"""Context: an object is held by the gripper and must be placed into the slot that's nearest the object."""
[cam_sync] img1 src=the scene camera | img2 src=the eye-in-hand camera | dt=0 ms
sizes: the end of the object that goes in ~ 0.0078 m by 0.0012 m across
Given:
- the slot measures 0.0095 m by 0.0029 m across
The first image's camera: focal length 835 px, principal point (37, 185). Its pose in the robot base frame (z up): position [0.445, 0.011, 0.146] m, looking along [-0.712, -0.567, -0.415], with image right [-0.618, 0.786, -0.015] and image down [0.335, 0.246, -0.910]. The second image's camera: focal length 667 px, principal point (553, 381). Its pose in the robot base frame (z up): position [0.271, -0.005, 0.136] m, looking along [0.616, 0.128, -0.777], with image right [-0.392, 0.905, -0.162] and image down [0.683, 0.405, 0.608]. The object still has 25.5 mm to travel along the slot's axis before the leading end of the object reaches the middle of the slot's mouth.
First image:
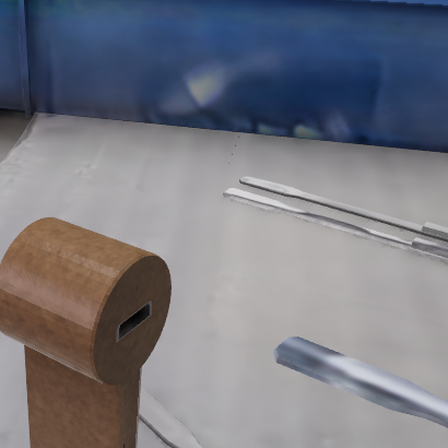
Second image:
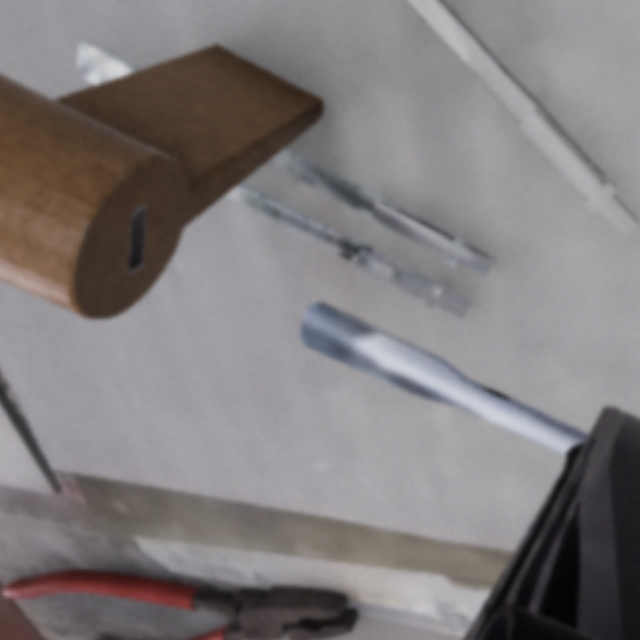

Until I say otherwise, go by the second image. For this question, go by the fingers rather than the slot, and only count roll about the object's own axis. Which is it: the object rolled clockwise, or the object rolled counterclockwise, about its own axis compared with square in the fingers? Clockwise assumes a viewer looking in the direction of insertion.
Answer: Counterclockwise
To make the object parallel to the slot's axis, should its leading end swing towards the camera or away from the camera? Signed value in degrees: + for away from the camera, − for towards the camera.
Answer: 0
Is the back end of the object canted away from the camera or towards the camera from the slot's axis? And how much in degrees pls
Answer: 0°
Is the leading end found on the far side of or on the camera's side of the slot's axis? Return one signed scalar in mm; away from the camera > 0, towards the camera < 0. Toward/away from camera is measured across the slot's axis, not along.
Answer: -5.4
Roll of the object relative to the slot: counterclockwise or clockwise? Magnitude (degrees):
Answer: Clockwise, 3°
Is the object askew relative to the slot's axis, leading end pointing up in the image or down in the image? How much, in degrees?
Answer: 0°
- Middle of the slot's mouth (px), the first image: (134, 320)
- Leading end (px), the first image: (279, 345)
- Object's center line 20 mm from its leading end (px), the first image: (407, 397)
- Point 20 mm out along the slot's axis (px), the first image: (236, 363)
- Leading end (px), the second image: (303, 320)
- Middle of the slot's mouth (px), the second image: (137, 240)
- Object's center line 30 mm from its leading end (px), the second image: (503, 412)
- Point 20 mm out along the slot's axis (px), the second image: (275, 305)
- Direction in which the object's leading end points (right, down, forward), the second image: [-0.89, -0.42, -0.16]
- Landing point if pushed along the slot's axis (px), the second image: (117, 233)
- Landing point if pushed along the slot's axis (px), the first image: (146, 292)
